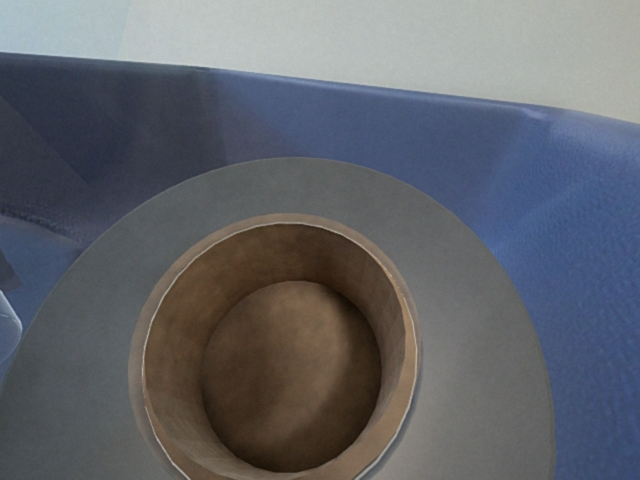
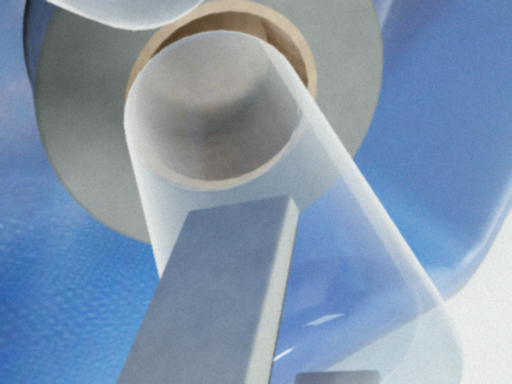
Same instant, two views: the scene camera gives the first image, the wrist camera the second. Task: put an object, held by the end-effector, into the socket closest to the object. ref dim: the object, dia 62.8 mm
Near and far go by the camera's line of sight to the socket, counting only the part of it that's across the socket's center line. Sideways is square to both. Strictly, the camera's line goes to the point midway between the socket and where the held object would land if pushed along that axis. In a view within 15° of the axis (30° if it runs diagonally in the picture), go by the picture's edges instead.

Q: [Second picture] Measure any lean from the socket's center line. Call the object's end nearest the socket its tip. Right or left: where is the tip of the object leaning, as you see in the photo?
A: right
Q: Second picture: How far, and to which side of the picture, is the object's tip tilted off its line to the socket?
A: 6° to the right
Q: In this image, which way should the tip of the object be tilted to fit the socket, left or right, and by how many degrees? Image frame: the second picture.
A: Left, 6 degrees
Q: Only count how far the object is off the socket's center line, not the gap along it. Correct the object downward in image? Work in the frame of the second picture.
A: No
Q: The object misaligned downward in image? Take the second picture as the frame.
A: Yes
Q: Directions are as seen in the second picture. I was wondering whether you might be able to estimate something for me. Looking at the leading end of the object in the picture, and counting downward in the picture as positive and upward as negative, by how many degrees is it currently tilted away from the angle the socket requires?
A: -3°
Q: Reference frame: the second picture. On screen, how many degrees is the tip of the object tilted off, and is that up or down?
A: 3°, up
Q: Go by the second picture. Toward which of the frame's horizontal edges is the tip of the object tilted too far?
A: Toward the top edge
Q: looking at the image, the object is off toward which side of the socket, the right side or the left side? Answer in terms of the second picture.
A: the left side
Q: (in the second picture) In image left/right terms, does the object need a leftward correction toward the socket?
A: No
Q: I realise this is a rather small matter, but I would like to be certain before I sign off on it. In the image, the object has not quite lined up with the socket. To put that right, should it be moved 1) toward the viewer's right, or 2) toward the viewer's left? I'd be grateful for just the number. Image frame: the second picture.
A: 1
